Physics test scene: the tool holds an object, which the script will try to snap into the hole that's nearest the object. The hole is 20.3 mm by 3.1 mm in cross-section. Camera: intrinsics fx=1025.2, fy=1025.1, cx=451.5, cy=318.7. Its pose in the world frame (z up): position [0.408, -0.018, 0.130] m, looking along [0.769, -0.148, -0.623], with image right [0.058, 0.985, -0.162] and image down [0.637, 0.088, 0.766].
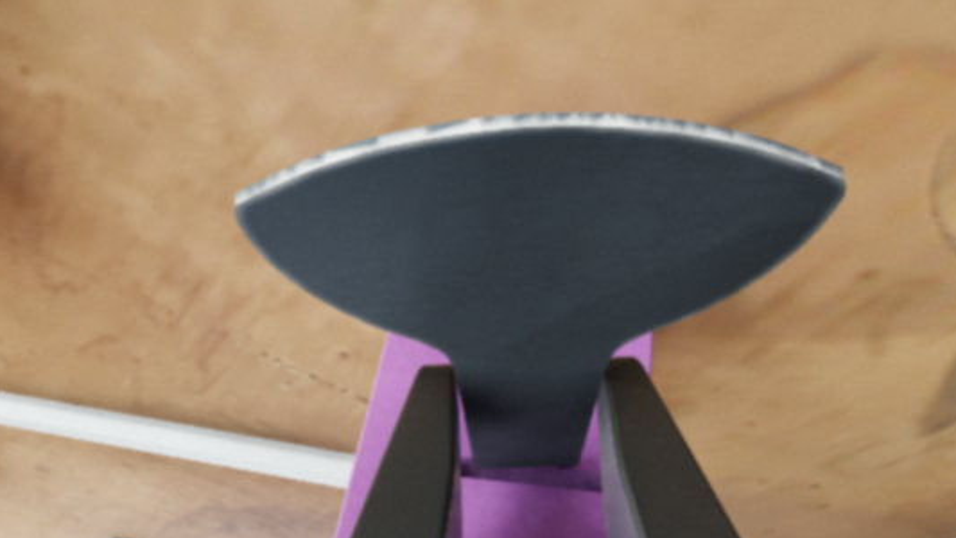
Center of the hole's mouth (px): (529, 474)
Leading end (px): (526, 463)
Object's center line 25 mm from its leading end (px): (529, 389)
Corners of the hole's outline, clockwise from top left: (455, 456), (606, 472), (605, 493), (452, 475)
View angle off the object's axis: 19 degrees
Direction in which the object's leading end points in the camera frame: [0.05, 0.46, 0.89]
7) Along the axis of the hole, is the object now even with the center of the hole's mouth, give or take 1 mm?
Yes
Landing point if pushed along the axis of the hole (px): (526, 464)
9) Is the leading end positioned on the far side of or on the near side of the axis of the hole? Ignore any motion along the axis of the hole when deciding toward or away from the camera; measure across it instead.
Far side
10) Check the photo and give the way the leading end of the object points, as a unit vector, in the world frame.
[0.98, -0.04, -0.21]
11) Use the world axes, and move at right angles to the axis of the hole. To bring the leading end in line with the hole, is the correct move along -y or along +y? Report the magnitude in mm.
+y, 0.6 mm
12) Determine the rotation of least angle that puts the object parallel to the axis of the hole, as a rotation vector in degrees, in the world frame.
[0, -12, 2]
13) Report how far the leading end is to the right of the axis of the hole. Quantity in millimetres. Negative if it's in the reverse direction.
-0.4
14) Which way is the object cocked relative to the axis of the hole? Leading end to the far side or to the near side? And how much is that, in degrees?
Far side, 12 degrees
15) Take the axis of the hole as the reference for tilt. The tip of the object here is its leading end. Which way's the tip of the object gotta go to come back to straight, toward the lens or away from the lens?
Toward
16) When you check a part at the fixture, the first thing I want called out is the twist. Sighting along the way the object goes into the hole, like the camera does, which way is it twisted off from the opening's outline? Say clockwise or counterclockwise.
counterclockwise
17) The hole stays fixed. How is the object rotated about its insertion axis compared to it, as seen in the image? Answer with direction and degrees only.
counterclockwise 9 degrees
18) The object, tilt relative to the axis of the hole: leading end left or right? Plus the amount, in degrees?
Left, 1 degree
